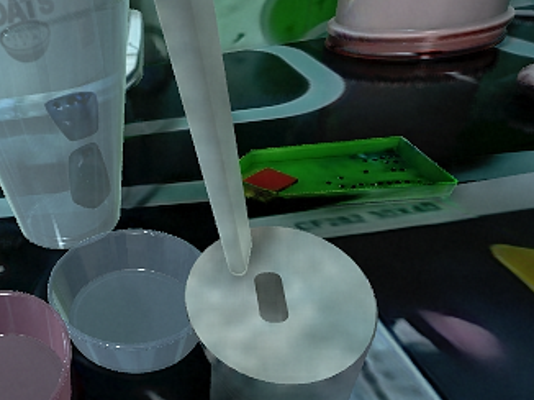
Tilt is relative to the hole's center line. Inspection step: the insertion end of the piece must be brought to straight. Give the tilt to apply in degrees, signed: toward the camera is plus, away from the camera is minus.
3°

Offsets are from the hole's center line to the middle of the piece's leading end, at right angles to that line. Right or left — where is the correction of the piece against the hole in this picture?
Right

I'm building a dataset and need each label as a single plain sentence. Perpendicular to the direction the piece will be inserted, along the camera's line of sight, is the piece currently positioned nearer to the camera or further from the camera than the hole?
It is positioned further from the camera.

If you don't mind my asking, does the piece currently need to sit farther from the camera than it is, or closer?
closer

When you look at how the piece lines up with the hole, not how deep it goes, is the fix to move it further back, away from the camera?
No

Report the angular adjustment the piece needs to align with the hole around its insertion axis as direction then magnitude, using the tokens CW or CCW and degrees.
CCW 17
